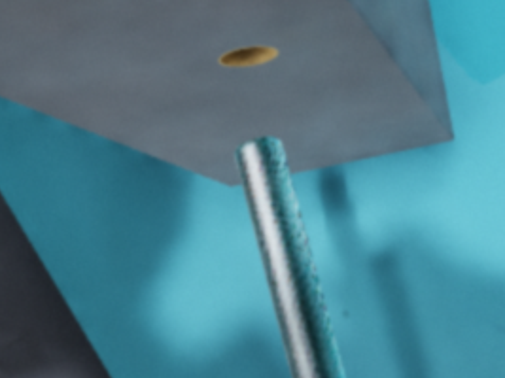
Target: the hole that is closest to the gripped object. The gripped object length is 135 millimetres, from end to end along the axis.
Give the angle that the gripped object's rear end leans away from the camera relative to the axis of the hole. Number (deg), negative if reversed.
-1
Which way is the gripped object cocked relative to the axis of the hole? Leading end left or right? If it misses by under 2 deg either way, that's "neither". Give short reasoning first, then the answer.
Leading end at (256, 143)
20 mm back along its center line: (304, 325)
If it were straight, that would be at (283, 329)
The difference has a component of 20.9 px right
At about 9.7 px/mm, that's 20.9 / 9.7 = 2.2 mm
Its rear end leans asin(2.2 / 20) = 6° that way, so its leading end points left
Answer: left
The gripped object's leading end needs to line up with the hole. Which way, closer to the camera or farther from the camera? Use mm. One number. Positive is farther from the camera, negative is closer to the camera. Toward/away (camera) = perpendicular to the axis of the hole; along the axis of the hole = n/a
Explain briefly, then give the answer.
Leading end at (256, 143), hole at (248, 56)
Gap along the axis ≈ 10.9 mm
Pushed straight in, it lands at (242, 47)
Its miss has a component of 10.0 px closer to the camera
Scale that way ≈ 2.93 px/mm
Offset = 10.0 / 2.93 = 3.4 mm
Answer: 3.4
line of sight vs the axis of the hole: 71 deg
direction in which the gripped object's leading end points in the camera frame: [-0.26, -0.94, 0.21]
